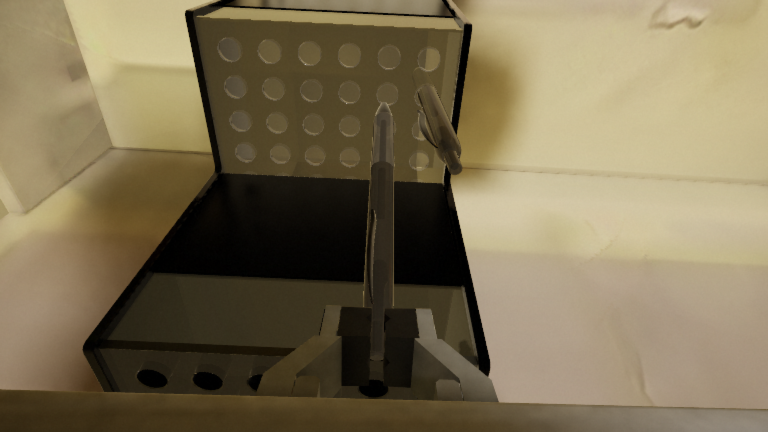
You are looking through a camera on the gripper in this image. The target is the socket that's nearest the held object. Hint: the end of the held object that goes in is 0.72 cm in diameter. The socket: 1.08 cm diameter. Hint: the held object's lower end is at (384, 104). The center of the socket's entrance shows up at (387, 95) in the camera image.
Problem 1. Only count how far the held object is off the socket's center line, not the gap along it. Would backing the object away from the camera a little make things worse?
Yes
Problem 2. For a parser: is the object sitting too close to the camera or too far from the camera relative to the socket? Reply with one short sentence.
It is too far from the camera.
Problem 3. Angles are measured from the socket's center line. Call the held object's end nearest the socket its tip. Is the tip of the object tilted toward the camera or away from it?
toward
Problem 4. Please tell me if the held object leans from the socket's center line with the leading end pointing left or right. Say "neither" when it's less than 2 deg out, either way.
neither
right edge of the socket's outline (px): (397, 96)
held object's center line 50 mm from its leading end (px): (382, 163)
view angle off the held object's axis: 31 deg
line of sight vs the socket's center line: 19 deg
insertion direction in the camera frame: [0.03, -0.57, 0.82]
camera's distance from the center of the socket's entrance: 23.7 cm
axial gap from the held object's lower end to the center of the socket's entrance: 2.6 mm
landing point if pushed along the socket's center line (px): (384, 102)
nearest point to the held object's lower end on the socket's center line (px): (387, 96)
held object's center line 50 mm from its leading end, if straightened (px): (381, 143)
